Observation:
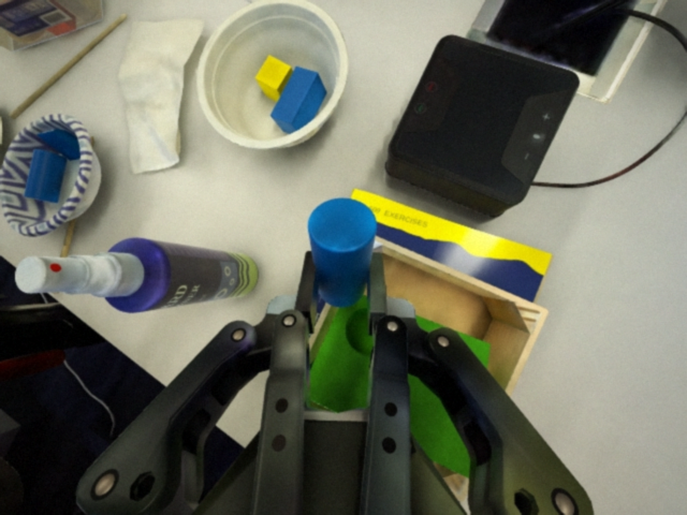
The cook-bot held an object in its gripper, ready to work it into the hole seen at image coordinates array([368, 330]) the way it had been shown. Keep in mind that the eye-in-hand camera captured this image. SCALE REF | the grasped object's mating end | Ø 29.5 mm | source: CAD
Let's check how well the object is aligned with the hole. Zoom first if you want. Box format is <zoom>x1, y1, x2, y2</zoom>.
<zoom>210, 180, 450, 420</zoom>
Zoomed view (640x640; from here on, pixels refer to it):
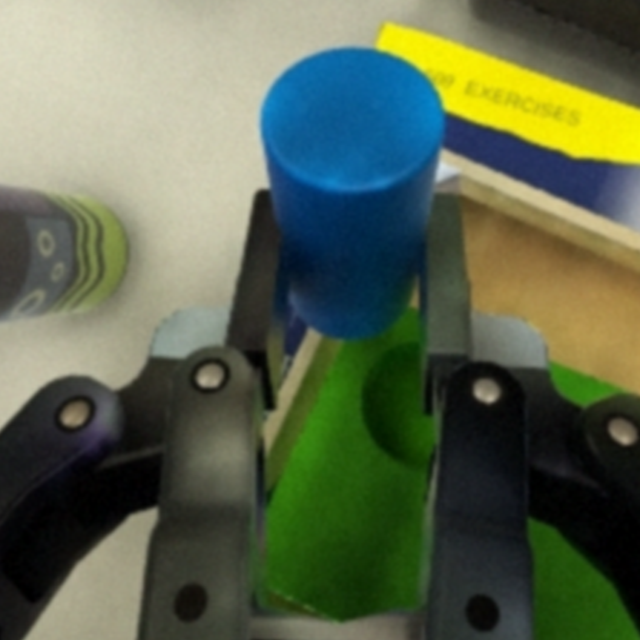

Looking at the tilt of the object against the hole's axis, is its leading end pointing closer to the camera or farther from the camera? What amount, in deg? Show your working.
If it were straight, the object would be seen about 26° from end-on
It's seen about 26° from end-on
Its tail end leans 26 - 26 = 0°
Final answer: 0°

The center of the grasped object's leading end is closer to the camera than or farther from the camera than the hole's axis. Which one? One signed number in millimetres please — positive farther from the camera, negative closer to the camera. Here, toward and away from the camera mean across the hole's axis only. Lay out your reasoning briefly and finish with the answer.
Leading end at (351, 280), hole at (423, 401)
Gap along the axis ≈ 22.1 mm
Pushed straight in, it lands at (351, 318)
Its miss has a component of 73.6 px farther from the camera
Scale that way ≈ 3.91 px/mm
Offset = 73.6 / 3.91 = 18.8 mm
Final answer: +18.8

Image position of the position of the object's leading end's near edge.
(342, 341)

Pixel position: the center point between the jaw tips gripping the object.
(356, 225)

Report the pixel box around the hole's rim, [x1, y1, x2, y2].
[361, 341, 486, 467]

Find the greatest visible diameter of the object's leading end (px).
128 px

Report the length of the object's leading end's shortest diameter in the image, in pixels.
116 px

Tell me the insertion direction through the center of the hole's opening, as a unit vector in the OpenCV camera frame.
[0.00, 0.52, 0.85]

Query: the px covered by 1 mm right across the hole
4.2

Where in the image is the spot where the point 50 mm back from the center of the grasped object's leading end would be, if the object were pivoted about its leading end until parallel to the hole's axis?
(349, 150)

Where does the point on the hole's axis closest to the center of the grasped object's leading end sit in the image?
(431, 371)
